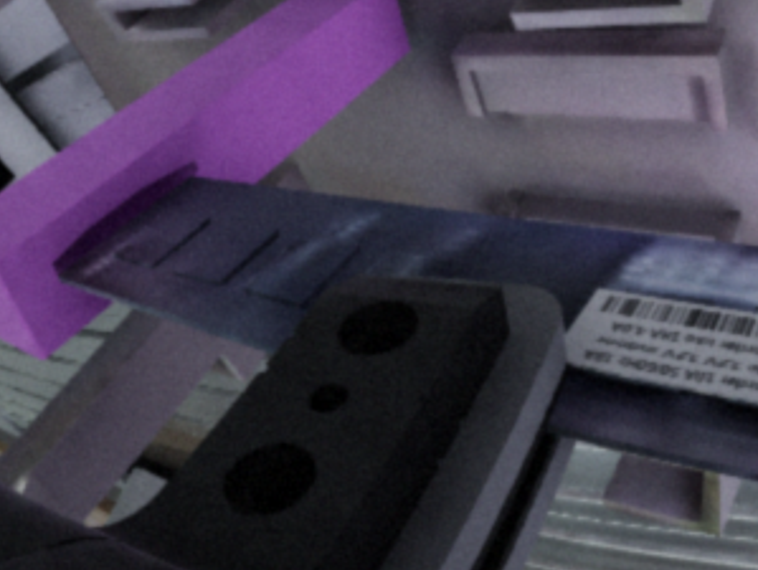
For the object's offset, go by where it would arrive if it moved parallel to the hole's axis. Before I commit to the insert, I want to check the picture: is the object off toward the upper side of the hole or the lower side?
It's off toward the lower side in the picture.
